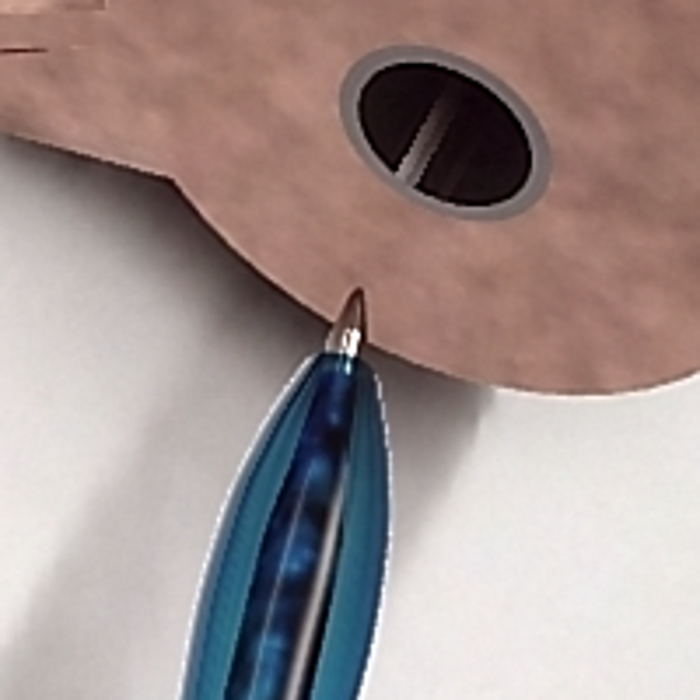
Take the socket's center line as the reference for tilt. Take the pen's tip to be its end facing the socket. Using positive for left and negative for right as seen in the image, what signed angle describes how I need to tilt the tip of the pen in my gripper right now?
-14°

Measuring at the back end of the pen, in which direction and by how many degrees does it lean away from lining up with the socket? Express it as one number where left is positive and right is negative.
-14°
